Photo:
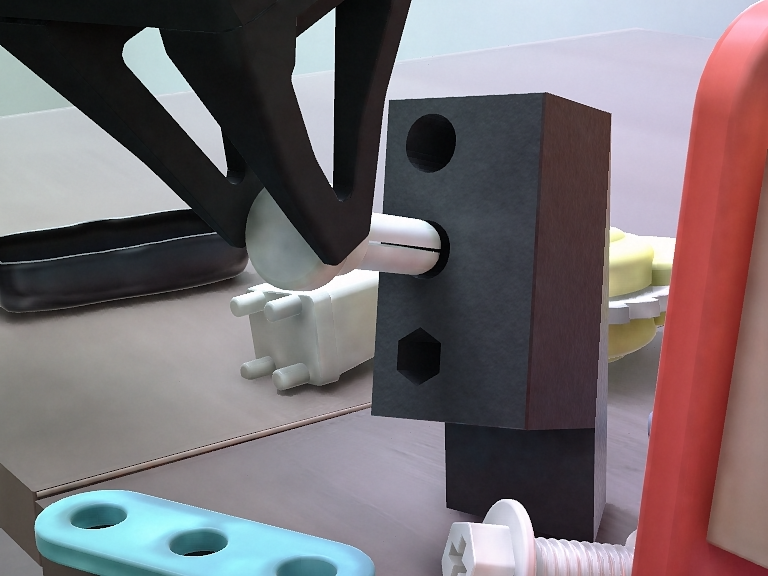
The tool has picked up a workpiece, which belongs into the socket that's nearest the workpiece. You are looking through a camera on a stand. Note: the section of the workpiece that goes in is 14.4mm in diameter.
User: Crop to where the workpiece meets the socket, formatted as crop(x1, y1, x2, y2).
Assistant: crop(350, 180, 470, 300)
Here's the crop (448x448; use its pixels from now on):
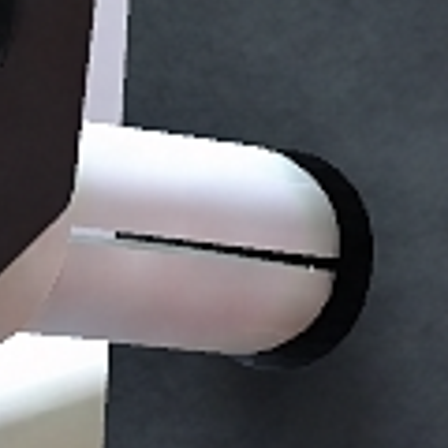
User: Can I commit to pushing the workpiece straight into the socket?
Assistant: Yes. It's lined up and straight, so guide it straight in.
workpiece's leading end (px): [267, 253]
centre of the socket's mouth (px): [278, 260]
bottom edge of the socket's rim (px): [263, 372]
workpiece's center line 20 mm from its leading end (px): [99, 233]
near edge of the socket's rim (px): [372, 273]
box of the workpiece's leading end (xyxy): [186, 157, 348, 349]
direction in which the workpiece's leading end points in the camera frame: [0.58, 0.05, 0.81]
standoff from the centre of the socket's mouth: 0.0014 m
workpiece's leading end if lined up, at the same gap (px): [267, 258]
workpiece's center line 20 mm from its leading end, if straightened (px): [101, 229]
